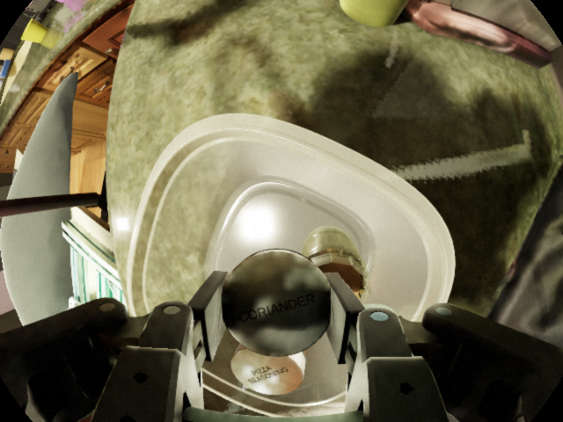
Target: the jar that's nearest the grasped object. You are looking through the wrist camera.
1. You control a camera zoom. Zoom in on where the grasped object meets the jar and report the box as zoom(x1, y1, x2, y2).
zoom(160, 130, 440, 410)
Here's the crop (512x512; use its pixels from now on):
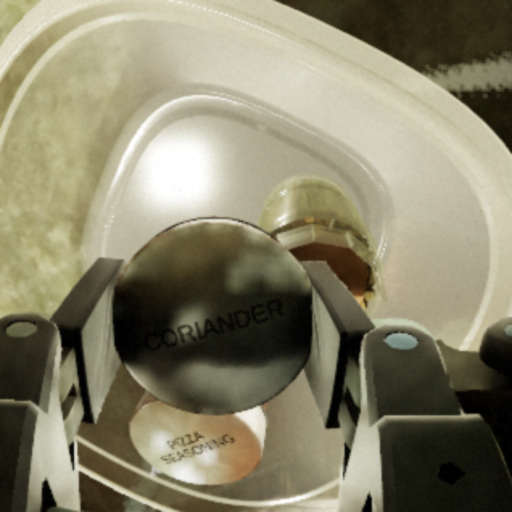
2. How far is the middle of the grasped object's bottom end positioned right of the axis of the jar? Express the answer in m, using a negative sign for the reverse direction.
-0.0243
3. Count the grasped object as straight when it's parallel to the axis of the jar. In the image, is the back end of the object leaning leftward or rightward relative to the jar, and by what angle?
Rightward, 9°
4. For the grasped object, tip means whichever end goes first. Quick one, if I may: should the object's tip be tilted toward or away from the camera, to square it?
Toward
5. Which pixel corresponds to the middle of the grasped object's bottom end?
x=214, y=308
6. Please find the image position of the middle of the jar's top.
x=315, y=306
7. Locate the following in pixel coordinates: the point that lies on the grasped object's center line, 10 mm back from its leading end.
x=214, y=320
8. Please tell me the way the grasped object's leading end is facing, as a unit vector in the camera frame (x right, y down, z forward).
[-0.02, 0.13, 0.99]
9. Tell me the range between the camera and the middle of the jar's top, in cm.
10.8 cm
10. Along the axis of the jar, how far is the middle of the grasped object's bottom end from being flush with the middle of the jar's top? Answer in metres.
0.0087 m
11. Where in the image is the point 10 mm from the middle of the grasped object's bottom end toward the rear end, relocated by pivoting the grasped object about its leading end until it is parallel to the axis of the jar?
x=205, y=329
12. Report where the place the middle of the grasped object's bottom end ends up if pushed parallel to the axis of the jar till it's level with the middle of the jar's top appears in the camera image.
x=220, y=293
